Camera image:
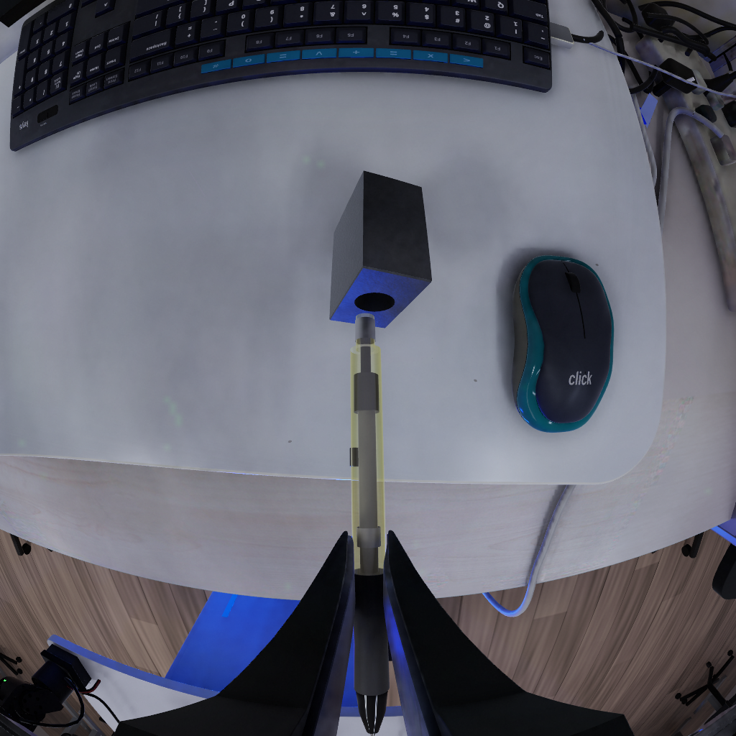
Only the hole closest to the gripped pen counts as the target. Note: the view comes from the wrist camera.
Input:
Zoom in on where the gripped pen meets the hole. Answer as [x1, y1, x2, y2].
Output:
[260, 250, 430, 420]
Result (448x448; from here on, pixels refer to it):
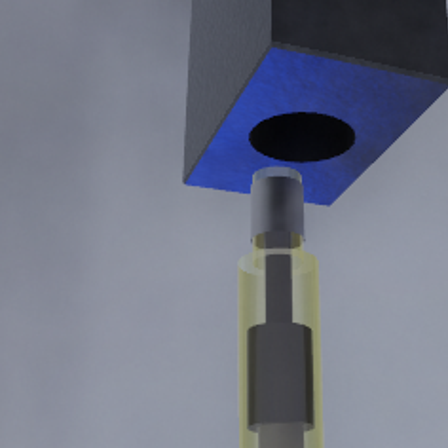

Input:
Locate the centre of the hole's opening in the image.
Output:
[302, 138]

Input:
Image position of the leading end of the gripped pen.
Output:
[276, 177]

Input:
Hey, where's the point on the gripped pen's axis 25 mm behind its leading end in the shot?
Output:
[280, 376]

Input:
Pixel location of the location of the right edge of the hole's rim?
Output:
[355, 138]

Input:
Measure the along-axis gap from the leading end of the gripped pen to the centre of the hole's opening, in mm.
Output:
7 mm

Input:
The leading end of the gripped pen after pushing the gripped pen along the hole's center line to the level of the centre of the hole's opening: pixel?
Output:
[276, 129]

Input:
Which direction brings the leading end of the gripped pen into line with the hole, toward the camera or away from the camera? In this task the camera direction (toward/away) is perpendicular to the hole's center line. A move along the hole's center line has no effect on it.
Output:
away

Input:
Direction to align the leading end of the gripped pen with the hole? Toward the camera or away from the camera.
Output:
away
